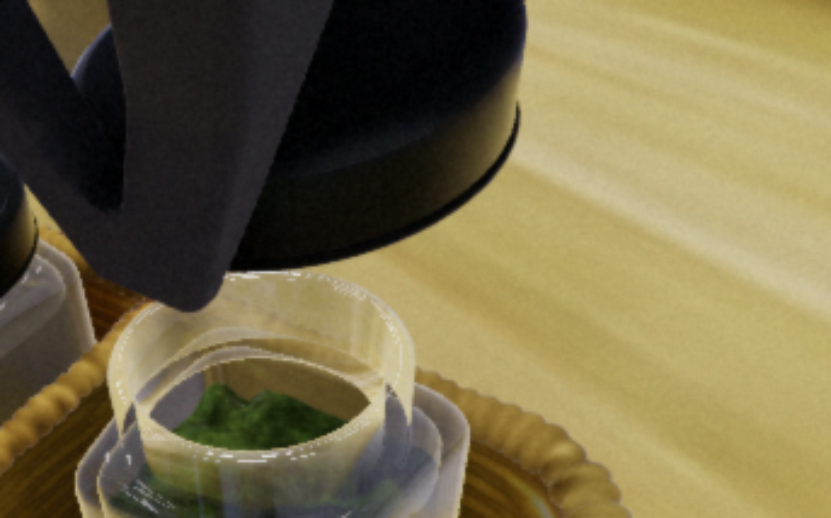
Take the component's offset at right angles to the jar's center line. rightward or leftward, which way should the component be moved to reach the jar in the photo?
leftward
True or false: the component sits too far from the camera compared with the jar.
True
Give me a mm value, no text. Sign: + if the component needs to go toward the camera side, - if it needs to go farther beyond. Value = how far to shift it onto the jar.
2.9
